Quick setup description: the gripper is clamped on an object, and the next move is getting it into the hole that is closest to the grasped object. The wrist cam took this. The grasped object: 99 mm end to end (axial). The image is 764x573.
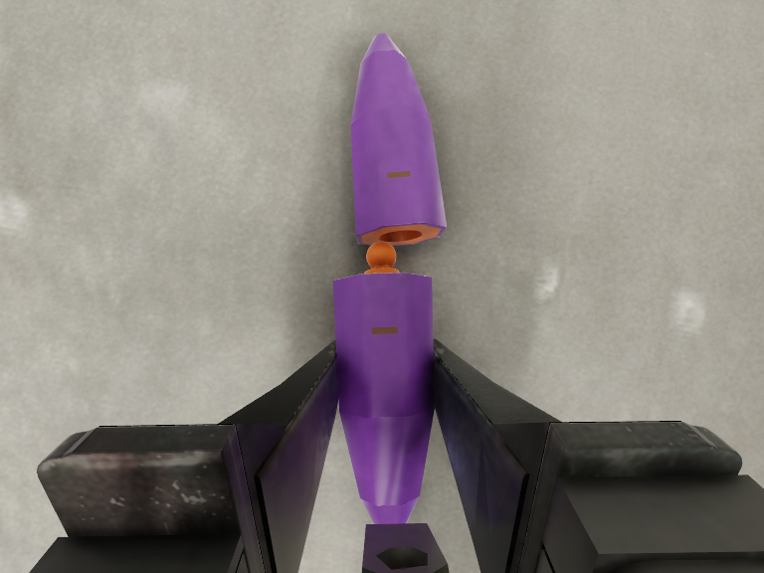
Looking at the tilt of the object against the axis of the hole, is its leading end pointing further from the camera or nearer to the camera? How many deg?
4° further

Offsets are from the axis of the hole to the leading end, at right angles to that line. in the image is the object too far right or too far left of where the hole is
too far left

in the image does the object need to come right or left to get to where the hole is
right

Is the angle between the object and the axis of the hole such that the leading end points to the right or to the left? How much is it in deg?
3° right

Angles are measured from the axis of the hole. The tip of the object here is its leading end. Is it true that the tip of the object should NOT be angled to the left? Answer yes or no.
no

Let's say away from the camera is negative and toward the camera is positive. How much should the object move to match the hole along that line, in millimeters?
-8 mm

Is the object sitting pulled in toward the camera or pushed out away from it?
Pulled in toward the camera, 8 mm.

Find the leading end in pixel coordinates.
x=380, y=241

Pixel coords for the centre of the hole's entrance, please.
x=400, y=236

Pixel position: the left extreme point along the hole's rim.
x=379, y=238

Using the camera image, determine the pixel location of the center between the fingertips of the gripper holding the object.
x=383, y=351

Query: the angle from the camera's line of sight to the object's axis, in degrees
74

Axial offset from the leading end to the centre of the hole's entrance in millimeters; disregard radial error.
3 mm

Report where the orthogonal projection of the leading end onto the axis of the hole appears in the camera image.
x=401, y=244

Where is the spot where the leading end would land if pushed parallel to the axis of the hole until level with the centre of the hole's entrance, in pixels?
x=380, y=233

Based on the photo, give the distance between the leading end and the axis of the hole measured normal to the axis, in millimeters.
11
